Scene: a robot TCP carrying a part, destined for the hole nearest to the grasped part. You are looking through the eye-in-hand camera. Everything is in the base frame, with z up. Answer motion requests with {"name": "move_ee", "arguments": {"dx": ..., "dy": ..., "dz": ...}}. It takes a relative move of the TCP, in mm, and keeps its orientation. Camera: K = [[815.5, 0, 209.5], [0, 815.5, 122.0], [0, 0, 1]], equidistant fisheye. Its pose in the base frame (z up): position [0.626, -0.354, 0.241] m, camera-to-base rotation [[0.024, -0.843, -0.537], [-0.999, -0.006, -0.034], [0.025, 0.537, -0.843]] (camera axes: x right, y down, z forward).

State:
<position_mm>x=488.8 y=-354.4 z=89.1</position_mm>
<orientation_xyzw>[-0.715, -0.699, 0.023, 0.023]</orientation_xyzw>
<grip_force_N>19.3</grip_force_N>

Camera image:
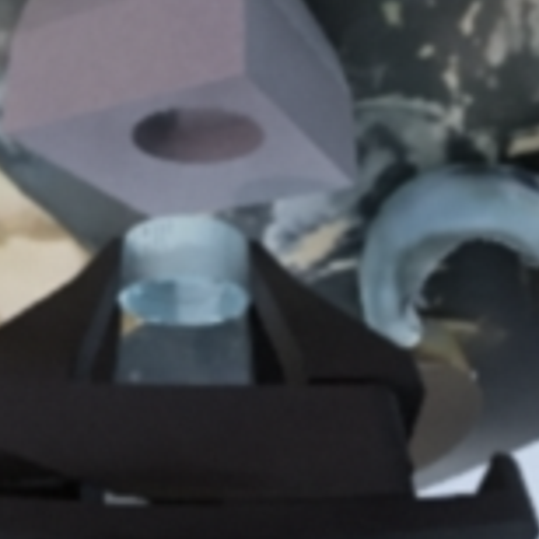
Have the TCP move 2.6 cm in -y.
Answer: {"name": "move_ee", "arguments": {"dx": 0.0, "dy": -26.0, "dz": 0.0}}
